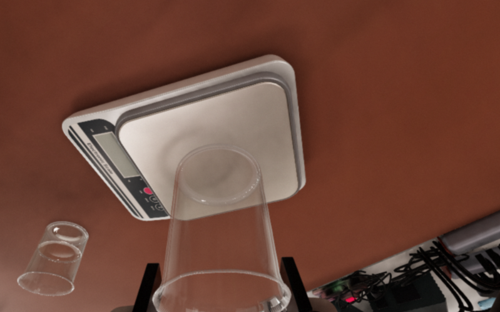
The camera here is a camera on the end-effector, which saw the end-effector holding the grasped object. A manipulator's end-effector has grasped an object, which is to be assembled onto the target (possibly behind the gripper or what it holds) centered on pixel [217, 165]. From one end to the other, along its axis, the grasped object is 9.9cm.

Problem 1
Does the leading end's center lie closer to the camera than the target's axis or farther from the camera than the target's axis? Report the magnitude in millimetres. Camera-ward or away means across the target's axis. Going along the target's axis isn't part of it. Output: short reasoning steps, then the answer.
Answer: Leading end at [218, 175], target at [217, 165]
Gap along the axis ≈ 30.1 mm
Pushed straight on, it lands at [217, 151]
Its miss has a component of 14.3 px closer to the camera
Scale that way ≈ 0.87 px/mm
Offset = 14.3 / 0.87 = 16.4 mm
Answer: 16.4 mm closer
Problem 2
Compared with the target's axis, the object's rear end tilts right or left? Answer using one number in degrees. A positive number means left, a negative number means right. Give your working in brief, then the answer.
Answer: Leading end at [218, 175]
50 mm back along its center line: [220, 228]
If it were straight, that would be at [221, 227]
The difference has a component of 1.5 px left
At about 1.52 px/mm, that's 1.5 / 1.52 = 1.0 mm
Its rear end leans asin(1.0 / 50) = 1° that way, so its leading end points right
Answer: 1
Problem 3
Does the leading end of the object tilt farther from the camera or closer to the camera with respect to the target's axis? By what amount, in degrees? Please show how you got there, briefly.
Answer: If it were straight, the object would be seen about 44° from end-on
It's seen about 44° from end-on
Its rear end leans 44 - 44 = 0°
Answer: 0°
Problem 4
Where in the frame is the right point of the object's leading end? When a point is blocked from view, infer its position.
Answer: [260, 173]
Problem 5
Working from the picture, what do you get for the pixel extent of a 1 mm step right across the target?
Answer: 1.1
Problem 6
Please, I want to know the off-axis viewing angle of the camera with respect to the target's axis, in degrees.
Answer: 42
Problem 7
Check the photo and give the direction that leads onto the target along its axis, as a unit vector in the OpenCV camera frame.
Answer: [-0.05, -0.70, 0.72]
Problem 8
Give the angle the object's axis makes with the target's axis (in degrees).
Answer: 1
